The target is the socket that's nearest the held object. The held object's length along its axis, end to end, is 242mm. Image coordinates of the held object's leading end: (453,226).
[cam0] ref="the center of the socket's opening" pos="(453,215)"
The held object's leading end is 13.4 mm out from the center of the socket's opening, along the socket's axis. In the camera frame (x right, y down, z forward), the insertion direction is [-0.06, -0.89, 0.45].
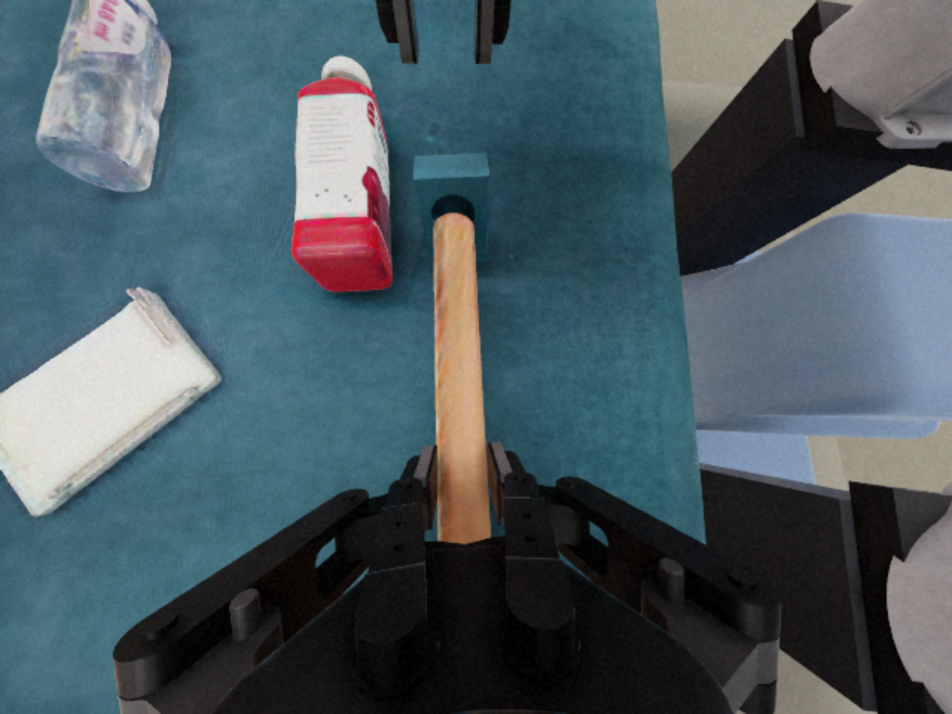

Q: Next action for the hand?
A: Swing the held object's rear end 11.6 degrees toward the viewer, pivoting on its leading end. Move the held object 1.7 mm away from the viewer. Then guide it straight in.
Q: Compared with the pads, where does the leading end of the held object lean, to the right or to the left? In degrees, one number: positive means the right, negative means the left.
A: -0.2
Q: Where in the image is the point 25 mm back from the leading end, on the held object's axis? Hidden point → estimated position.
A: (454,259)
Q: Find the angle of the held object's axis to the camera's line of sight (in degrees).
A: 50.4 degrees
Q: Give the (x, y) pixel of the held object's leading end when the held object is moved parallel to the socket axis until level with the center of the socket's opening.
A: (453,212)
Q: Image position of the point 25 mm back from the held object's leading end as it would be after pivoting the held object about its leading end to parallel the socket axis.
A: (454,254)
